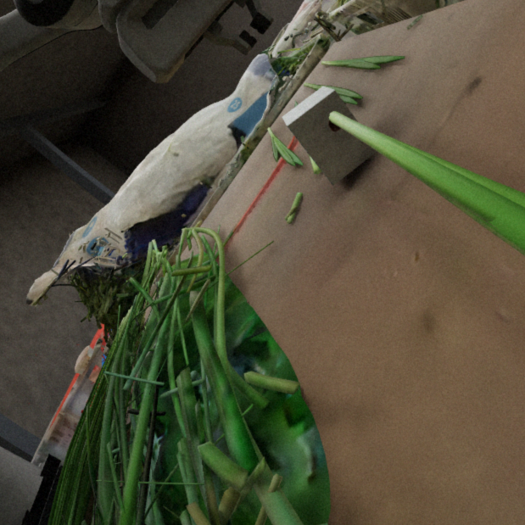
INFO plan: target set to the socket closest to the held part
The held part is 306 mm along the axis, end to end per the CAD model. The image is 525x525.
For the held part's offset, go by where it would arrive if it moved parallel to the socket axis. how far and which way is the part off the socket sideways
3.5 mm left
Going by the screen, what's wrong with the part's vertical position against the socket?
It's high
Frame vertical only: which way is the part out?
Toward the top
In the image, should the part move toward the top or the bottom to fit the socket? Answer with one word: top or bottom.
bottom
